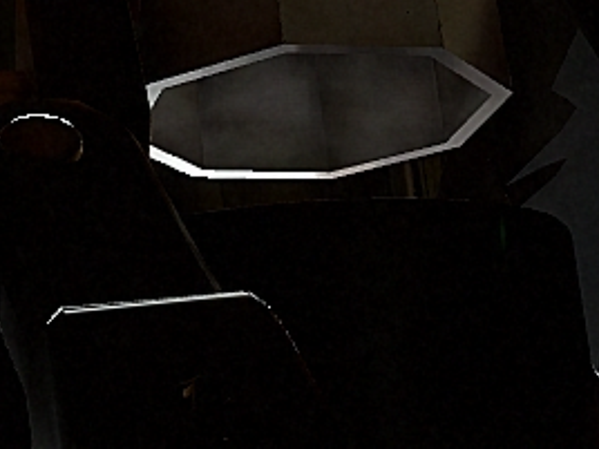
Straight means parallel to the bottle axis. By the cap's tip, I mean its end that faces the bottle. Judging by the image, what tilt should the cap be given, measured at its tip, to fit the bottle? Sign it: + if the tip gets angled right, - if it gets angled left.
-1.8°
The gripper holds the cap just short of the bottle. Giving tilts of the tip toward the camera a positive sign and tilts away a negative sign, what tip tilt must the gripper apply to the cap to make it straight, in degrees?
-7.4°
